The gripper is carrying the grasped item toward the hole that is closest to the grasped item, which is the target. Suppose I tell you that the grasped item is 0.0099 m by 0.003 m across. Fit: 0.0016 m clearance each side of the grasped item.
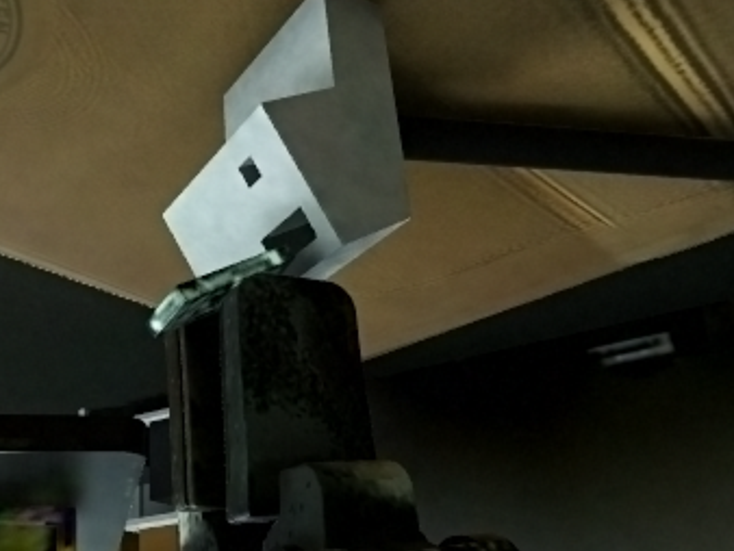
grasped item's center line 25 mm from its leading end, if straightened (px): (168, 312)
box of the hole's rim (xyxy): [260, 206, 318, 269]

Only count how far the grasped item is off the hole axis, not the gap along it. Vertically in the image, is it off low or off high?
Low

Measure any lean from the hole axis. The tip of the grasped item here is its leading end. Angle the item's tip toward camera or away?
away
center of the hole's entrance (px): (288, 239)
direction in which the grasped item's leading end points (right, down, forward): [0.78, -0.33, 0.53]
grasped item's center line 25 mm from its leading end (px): (160, 315)
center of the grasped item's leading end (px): (281, 266)

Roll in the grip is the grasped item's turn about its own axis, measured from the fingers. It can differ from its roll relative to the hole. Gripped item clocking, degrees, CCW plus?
+11.4°

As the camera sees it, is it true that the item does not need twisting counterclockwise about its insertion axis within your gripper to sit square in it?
Yes
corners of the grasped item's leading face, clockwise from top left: (287, 243), (297, 257), (275, 288), (266, 275)
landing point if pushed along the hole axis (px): (297, 260)
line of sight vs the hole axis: 46.7 degrees

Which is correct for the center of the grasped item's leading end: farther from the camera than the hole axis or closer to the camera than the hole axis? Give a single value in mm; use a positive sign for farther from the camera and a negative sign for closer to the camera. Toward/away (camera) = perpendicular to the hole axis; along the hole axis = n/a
-0.3
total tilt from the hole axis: 6.3 degrees
